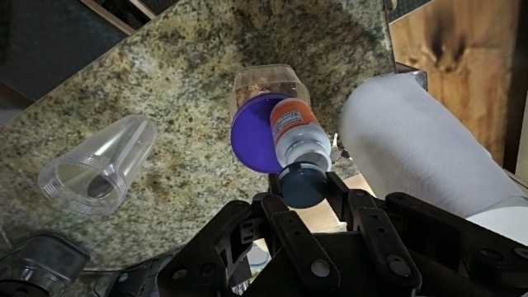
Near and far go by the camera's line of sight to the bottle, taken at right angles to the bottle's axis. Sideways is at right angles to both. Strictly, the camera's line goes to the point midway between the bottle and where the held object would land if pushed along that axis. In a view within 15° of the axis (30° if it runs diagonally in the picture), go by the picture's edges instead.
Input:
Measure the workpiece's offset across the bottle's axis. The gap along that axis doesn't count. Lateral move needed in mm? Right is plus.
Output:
10.0 mm
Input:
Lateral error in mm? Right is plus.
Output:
-10.0 mm
